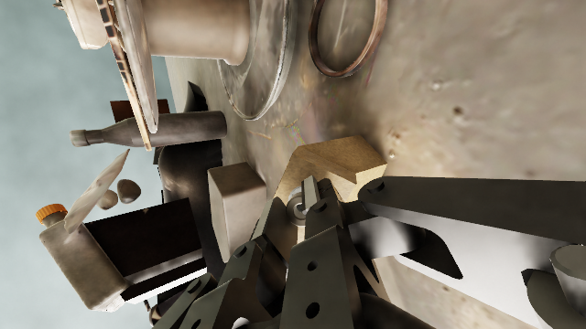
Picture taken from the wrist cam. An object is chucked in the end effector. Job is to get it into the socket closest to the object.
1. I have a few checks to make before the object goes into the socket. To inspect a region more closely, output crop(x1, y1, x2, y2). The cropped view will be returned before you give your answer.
crop(240, 160, 340, 260)
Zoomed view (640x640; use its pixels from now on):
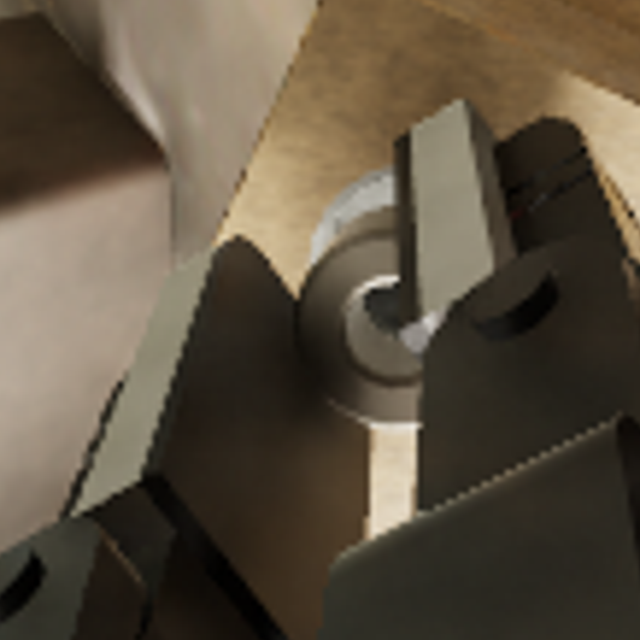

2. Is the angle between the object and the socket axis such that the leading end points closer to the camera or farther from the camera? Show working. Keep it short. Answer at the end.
Leading end at x=408, y=295
10 mm back along its center line: x=394, y=329
If it were straight, that would be at x=386, y=356
The difference has a component of 25.6 px closer to the camera
At about 10.33 px/mm, that's 25.6 / 10.33 = 2.5 mm
Its back end leans asin(2.5 / 10) = 14° that way, so its leading end points farther from the camera
Answer: farther

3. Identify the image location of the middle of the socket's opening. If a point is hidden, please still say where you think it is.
x=433, y=279

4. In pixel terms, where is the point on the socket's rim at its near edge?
x=469, y=179

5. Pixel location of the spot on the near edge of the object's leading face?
x=438, y=207

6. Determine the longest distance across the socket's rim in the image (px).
238 px

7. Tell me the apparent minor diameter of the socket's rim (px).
205 px

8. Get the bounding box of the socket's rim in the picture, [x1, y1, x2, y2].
[319, 171, 553, 381]

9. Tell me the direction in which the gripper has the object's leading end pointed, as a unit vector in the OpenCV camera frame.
[0.16, -0.09, 0.98]

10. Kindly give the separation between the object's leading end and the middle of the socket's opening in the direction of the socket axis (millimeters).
4.9 mm

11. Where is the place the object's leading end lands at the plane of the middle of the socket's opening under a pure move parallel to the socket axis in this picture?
x=417, y=268
